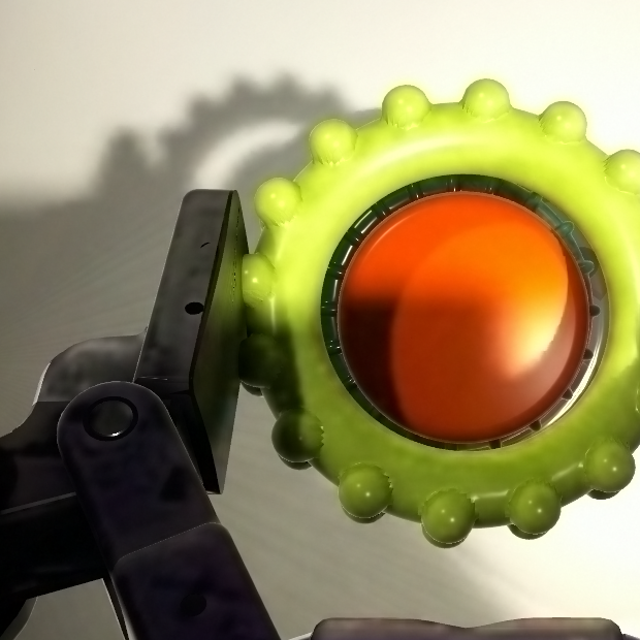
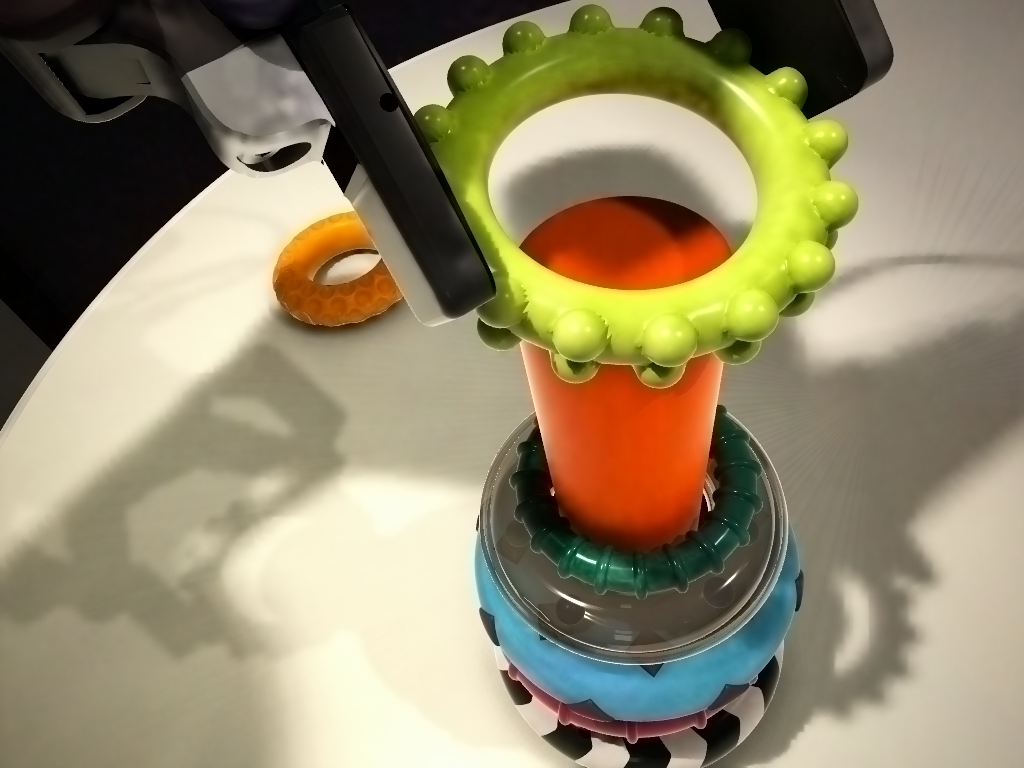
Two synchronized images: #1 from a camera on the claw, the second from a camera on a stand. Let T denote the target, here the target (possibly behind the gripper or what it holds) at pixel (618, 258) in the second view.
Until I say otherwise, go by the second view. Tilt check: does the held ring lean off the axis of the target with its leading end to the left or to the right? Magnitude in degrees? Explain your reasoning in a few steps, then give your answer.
Leading end at (616,212)
10 mm back along its center line: (623,169)
If it were straight, that would be at (613,160)
The difference has a component of 9.6 px to the right
At about 6.63 px/mm, that's 9.6 / 6.63 = 1.4 mm
Its tail end leans asin(1.4 / 10) = 8° that way, so its leading end points to the left
Answer: left, 8°
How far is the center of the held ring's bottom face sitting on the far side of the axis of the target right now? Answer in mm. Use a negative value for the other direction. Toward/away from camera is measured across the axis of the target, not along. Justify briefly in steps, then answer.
Leading end at (616,212), target at (618,258)
Gap along the axis ≈ 10.1 mm
Pushed straight on, it lands at (617,258)
Its miss has a component of 0.4 px further from the camera
Scale that way ≈ 3.88 px/mm
Offset = 0.4 / 3.88 = 0.1 mm
Answer: +0.1
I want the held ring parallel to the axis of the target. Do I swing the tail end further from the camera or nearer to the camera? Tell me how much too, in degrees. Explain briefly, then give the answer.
If it were straight, the held ring would be seen about 51° from end-on
It's seen about 40° from end-on
Its tail end leans 51 - 40 = 11° nearer to the camera, so its leading end points further from the camera
Answer: further, 11°
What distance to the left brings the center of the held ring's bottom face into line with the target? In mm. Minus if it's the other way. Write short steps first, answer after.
Leading end at (616,212), target at (618,258)
Gap along the axis ≈ 10.1 mm
Pushed straight on, it lands at (617,258)
Its miss has a component of 0.7 px to the left
Scale that way ≈ 5.76 px/mm
Offset = 0.7 / 5.76 = 0.1 mm
Answer: -0.1
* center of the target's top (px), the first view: (464,317)
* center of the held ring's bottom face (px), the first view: (465,320)
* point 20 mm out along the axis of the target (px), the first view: (465,320)
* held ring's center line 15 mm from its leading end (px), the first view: (467,295)
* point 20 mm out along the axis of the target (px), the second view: (614,161)
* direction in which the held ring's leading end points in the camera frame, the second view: [0.01, 0.43, 0.90]
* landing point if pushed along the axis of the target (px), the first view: (464,318)
